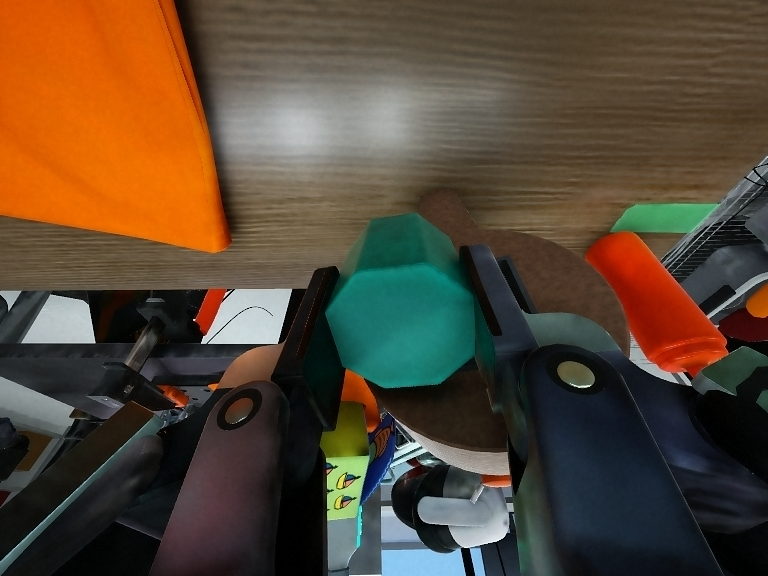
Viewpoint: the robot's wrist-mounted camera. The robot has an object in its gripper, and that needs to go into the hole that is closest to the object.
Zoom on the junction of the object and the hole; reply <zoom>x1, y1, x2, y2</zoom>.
<zoom>230, 80, 690, 540</zoom>
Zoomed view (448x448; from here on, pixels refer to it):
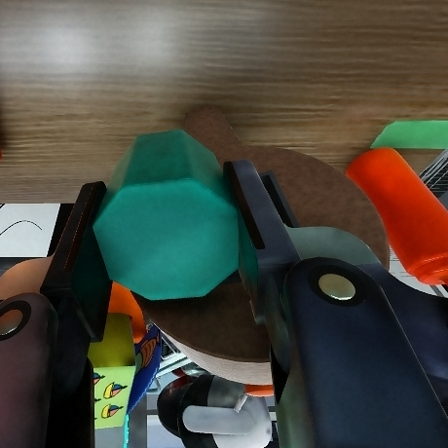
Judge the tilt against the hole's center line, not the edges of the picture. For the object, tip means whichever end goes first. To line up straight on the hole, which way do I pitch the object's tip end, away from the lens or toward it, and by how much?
Away from the lens, 18°
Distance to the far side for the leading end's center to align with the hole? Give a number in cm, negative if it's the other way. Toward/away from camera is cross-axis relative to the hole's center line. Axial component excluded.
1.39
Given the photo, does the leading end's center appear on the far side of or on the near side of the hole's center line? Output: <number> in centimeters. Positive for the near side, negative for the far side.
1.39
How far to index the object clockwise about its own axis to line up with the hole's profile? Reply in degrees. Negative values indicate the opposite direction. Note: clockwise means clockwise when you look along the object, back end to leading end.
1
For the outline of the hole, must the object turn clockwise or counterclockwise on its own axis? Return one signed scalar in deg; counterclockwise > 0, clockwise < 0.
-1
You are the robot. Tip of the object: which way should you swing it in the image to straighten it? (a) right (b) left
a
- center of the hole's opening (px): (233, 223)
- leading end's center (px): (174, 252)
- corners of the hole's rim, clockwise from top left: (178, 195), (268, 174), (311, 264), (190, 283)
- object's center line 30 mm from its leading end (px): (162, 174)
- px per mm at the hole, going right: 2.5
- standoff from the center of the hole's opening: 1.28 cm
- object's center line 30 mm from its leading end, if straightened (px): (147, 196)
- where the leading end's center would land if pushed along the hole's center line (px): (182, 268)
